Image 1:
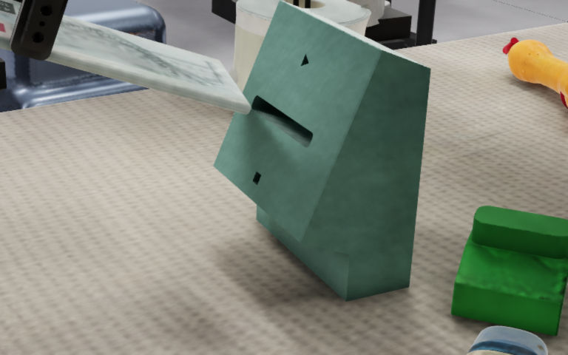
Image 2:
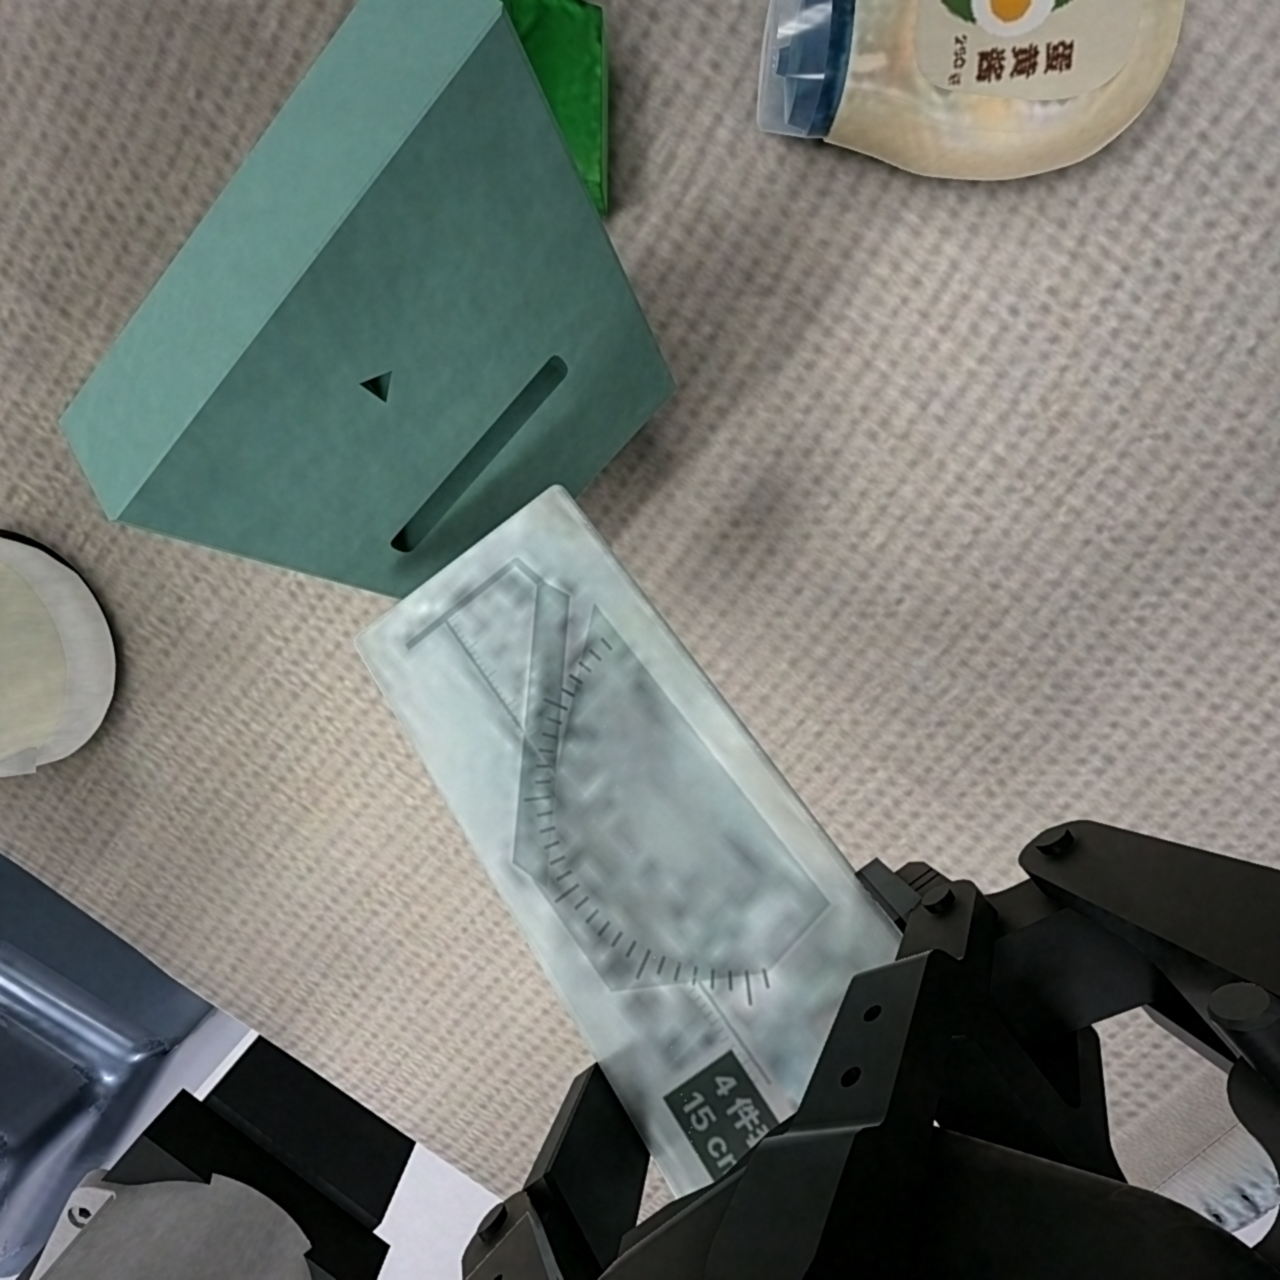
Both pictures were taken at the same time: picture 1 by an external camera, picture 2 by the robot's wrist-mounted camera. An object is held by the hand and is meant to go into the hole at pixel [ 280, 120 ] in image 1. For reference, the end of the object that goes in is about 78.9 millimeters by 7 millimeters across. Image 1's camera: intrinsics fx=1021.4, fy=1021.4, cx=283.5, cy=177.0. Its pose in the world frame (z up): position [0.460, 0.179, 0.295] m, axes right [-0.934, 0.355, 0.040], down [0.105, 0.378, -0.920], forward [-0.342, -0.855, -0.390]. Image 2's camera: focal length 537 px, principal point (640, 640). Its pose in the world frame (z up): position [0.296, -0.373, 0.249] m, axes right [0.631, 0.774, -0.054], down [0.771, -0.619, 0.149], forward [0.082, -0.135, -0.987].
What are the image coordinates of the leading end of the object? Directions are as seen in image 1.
(234, 86)

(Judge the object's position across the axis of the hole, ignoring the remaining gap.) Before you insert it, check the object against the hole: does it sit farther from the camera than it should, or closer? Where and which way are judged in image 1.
Farther

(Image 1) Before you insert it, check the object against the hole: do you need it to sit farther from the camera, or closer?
Closer

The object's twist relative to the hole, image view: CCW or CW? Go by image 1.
CW

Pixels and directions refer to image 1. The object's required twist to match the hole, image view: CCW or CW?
CCW

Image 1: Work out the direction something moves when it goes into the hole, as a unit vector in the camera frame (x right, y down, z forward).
[0.81, 0.22, 0.55]

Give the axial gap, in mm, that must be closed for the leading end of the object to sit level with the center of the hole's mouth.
27 mm

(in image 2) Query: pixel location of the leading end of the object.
(456, 562)

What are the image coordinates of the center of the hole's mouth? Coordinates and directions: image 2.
(478, 459)

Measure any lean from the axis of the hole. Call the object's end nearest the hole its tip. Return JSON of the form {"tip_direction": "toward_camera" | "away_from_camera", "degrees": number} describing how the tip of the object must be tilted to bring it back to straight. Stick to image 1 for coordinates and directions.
{"tip_direction": "away_from_camera", "degrees": 7}

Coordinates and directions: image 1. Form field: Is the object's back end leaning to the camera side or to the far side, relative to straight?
The back end leans 7° to the far side.

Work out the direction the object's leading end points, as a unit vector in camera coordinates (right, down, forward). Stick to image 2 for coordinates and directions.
[-0.57, -0.78, 0.25]

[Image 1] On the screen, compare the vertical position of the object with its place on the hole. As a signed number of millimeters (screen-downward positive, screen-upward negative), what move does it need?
+12 mm

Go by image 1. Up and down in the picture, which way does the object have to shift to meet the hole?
Down

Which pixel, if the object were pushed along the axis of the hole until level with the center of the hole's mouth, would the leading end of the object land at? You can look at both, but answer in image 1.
(268, 97)

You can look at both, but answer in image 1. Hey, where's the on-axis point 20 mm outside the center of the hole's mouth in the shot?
(255, 112)

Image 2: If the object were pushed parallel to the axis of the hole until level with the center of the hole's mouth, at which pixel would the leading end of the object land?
(411, 506)

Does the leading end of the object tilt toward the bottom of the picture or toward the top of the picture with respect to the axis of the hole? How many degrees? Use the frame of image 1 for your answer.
up, 2 degrees

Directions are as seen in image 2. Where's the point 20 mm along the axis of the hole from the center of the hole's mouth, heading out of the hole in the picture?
(512, 497)

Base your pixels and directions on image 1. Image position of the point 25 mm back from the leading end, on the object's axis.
(199, 76)

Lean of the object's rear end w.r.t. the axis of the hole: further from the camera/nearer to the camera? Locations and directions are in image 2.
further
